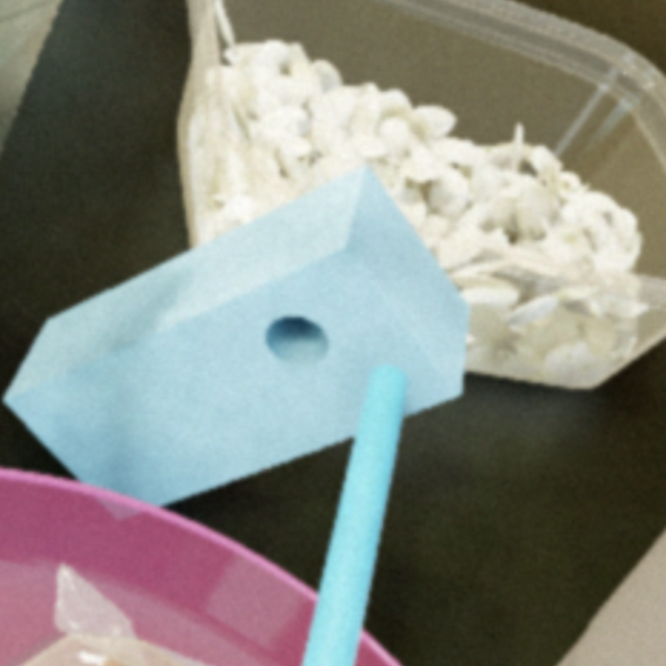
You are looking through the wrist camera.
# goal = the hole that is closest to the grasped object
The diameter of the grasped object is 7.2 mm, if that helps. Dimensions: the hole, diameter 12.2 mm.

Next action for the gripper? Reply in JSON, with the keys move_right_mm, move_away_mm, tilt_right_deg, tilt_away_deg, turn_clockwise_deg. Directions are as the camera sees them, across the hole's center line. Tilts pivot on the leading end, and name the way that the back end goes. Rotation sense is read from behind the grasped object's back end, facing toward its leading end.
{"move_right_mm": -18.1, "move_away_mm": 6.8, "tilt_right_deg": 1, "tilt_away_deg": -3, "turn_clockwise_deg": 0}
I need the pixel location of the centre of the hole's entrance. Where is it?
(297, 341)
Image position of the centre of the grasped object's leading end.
(390, 376)
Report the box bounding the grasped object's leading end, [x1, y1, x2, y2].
[370, 361, 409, 391]
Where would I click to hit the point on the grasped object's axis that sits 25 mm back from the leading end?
(368, 479)
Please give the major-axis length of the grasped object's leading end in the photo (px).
40
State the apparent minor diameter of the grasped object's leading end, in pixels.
29
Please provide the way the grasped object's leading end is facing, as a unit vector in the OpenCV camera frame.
[0.12, -0.48, 0.87]
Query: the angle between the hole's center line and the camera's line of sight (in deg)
41
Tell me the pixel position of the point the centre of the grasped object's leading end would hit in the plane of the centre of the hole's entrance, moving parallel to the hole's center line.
(397, 336)
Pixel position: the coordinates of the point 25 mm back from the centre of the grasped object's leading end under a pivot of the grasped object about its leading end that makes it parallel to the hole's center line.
(372, 475)
